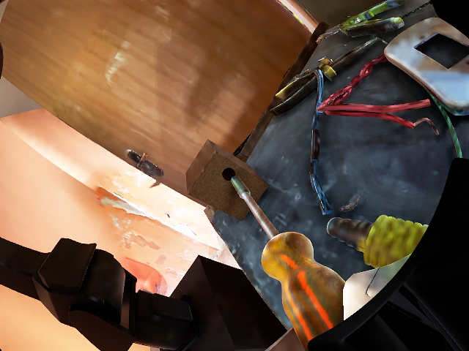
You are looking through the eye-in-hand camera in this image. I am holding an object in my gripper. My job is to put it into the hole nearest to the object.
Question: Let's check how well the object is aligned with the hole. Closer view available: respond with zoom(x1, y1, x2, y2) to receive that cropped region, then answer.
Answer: zoom(190, 140, 290, 240)
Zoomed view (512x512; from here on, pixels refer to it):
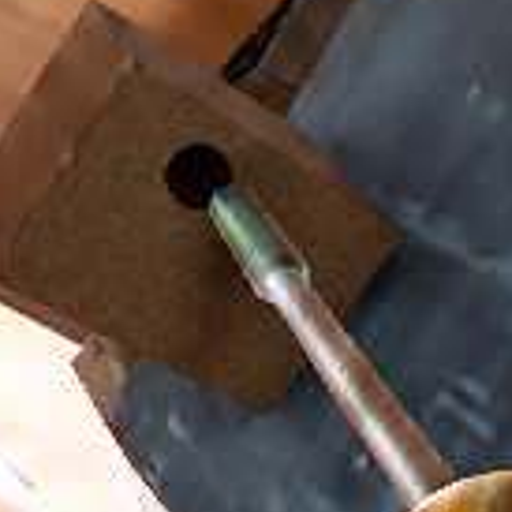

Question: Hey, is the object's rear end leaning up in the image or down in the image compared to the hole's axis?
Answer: up

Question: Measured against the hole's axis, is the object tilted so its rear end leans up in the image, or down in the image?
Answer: up

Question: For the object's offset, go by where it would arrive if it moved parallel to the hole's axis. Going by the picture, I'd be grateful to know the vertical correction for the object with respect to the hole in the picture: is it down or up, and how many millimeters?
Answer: Up, 6.0 mm

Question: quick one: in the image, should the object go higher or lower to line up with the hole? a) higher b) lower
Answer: a

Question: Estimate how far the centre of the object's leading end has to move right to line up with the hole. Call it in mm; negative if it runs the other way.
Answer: -6.0

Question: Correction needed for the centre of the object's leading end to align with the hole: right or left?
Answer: left
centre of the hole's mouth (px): [199, 177]
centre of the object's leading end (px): [233, 206]
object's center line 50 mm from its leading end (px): [319, 336]
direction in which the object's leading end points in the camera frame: [-0.23, -0.33, 0.92]
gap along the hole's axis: 0.5 mm
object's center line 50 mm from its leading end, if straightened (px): [327, 348]
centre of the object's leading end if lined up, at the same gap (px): [200, 178]
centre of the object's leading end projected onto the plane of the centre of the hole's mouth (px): [232, 205]
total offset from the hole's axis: 8.5 mm
